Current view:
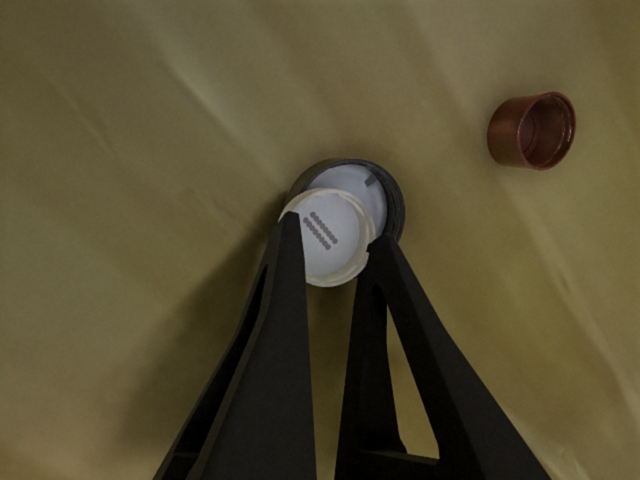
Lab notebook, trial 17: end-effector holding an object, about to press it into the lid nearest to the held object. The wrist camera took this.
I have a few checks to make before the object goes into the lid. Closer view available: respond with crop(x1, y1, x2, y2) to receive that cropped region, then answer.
crop(180, 120, 480, 420)
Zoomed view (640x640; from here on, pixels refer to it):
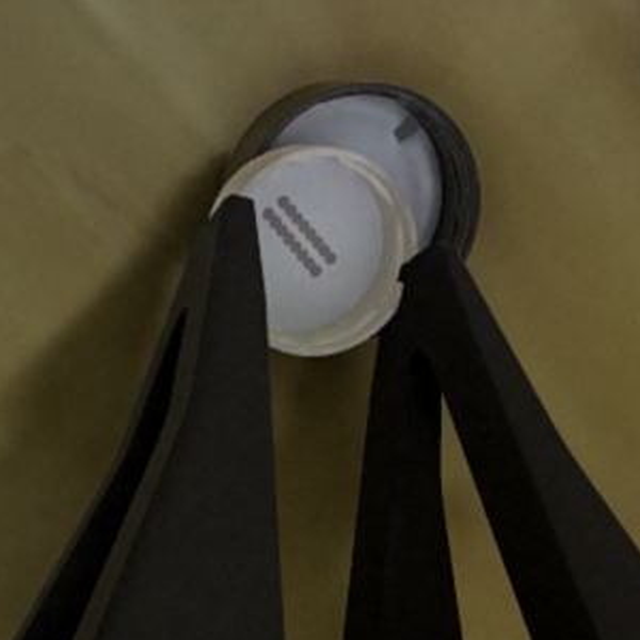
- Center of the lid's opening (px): (365, 217)
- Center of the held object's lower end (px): (298, 242)
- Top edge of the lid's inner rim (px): (368, 89)
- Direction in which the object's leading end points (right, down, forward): [-0.32, -0.18, 0.93]
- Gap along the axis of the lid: 3.6 mm
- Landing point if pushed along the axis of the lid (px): (291, 236)
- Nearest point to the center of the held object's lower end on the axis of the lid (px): (374, 221)
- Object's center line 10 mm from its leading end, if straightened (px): (320, 258)

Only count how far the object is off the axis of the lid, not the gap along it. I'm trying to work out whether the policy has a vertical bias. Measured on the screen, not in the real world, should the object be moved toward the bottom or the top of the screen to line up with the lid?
Top

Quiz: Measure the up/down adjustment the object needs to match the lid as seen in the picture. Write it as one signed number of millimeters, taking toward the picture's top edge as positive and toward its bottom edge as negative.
+2.3 mm

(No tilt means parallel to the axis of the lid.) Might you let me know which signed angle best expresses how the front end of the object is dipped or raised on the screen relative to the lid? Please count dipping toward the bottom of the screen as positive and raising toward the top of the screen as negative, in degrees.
+5°

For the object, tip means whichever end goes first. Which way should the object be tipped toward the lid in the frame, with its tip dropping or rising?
rising
